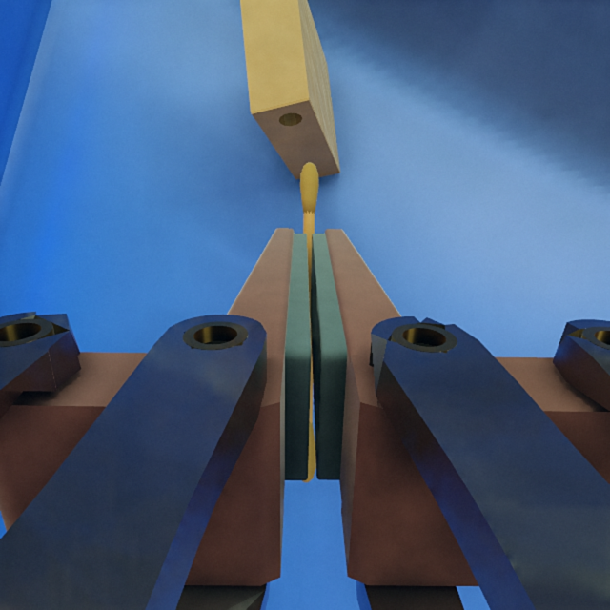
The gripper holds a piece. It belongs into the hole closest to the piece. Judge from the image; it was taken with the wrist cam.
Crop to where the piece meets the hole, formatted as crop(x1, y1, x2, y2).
crop(230, 30, 470, 270)
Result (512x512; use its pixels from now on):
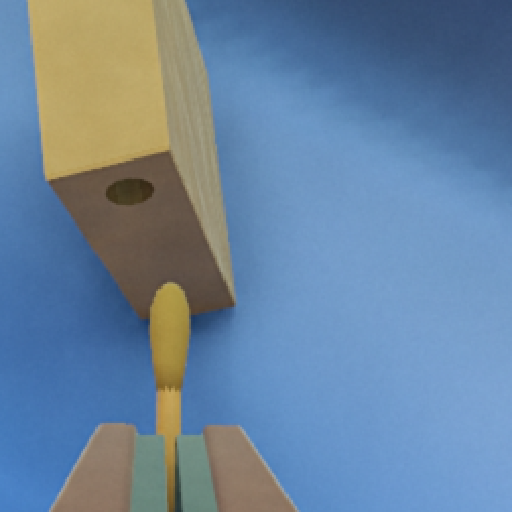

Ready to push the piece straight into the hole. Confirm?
Not yet. Swing the piece's rear end 7° right, pivoting on its leading end. Shift the piece 3.6 mm left and 1.4 mm farther from the camera. Then push it straight in.

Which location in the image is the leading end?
(170, 285)

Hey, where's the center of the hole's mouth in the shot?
(130, 192)

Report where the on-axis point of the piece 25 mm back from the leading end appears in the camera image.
(168, 488)

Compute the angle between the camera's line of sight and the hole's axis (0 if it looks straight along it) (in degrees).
59°

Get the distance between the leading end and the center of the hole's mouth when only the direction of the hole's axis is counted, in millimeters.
13.5 mm

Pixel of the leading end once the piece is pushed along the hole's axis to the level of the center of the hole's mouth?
(158, 182)

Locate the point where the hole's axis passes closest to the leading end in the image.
(140, 294)

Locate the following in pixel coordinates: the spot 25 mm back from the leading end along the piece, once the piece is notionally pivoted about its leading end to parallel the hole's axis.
(193, 487)
